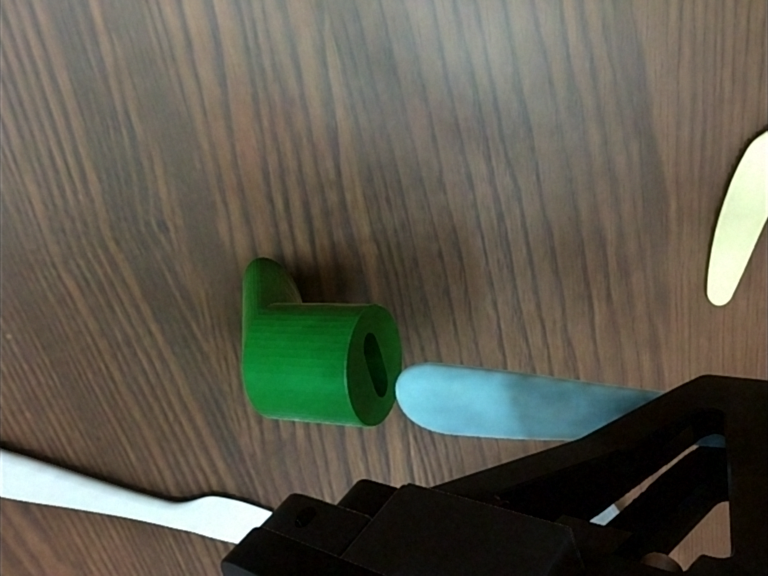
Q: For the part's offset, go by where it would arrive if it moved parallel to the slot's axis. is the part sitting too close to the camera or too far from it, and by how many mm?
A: too close to the camera, 24.5 mm

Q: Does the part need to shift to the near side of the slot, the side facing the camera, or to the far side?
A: far

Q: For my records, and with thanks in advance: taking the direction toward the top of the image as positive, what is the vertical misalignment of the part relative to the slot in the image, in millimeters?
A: -8.1 mm

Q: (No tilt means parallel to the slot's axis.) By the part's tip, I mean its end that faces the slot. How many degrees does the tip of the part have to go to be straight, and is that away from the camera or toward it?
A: 8°, toward the camera

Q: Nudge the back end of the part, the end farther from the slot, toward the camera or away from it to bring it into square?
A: Away from it
